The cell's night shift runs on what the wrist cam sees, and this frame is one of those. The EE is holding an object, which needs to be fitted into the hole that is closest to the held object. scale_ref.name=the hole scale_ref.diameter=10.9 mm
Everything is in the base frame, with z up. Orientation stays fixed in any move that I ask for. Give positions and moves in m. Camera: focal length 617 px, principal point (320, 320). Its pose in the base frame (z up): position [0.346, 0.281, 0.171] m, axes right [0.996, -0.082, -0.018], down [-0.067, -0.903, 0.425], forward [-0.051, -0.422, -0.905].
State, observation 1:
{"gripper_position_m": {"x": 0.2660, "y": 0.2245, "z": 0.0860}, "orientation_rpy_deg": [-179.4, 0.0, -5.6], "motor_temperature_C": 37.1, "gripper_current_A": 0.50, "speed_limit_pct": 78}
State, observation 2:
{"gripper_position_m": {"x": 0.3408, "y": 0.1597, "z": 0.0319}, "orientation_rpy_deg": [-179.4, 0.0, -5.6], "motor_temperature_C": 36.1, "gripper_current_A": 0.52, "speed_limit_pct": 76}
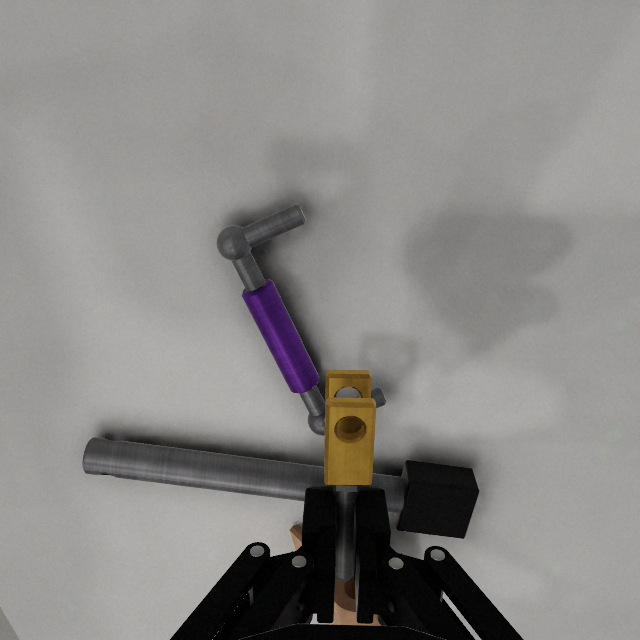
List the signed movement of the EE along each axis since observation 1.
{"x": 0.0748, "y": -0.0648, "z": -0.0541}

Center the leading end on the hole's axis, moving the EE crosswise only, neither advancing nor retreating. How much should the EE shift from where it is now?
{"x": 0.0031, "y": 0.0004, "z": -0.0097}
